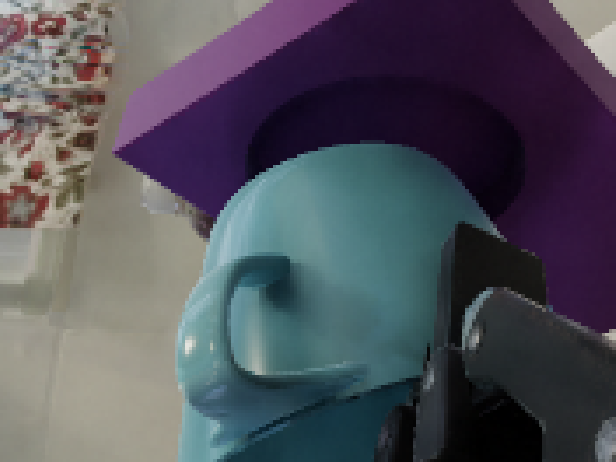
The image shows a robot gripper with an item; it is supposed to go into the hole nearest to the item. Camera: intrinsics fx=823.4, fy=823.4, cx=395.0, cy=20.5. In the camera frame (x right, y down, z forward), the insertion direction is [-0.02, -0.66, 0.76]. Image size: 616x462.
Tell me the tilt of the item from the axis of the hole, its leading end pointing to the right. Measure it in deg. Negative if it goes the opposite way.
-14.1

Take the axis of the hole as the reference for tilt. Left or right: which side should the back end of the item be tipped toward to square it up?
Left

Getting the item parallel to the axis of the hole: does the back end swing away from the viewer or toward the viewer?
Toward

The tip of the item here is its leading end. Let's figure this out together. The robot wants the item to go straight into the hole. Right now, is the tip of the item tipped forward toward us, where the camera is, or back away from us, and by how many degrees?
Forward toward us, 6.6 degrees.

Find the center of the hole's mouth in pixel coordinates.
(386, 173)

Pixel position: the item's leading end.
(335, 208)

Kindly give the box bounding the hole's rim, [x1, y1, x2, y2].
[245, 75, 527, 252]

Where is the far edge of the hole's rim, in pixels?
(383, 253)

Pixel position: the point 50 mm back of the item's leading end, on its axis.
(379, 391)

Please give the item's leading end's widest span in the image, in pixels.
238 px

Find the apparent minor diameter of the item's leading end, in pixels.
117 px

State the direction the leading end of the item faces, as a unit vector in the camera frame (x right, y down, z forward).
[-0.26, -0.72, 0.65]

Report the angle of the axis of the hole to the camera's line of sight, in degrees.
51.5°

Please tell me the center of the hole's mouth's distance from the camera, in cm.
24.0 cm

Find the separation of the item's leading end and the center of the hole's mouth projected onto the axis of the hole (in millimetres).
11.5 mm

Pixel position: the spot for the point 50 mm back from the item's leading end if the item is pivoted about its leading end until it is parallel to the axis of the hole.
(327, 388)

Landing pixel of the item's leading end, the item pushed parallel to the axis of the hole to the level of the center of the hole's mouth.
(336, 175)

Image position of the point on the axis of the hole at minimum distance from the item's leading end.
(387, 206)
